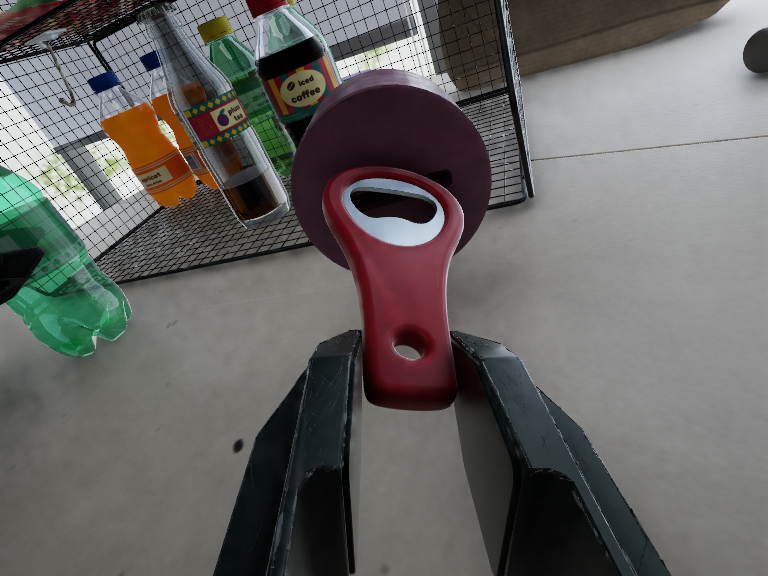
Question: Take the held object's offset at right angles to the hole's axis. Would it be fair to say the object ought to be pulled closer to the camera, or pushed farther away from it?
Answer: pushed

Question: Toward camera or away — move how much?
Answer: 10.1 mm away from the camera.

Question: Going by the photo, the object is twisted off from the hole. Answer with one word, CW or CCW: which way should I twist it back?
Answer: CCW

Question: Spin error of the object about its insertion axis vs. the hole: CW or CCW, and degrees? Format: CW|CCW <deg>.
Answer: CW 27

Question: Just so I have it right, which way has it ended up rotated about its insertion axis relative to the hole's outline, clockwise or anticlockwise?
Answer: Clockwise

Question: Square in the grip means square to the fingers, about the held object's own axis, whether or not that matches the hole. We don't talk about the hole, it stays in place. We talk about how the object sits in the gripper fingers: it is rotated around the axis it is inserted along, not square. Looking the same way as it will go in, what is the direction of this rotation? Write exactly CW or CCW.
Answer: CW

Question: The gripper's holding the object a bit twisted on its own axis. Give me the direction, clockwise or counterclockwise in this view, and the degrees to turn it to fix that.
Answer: Counterclockwise, 11°

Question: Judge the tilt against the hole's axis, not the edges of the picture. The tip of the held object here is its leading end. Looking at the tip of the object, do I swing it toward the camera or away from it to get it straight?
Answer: Away

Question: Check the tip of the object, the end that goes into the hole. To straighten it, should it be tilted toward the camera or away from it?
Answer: Away from it
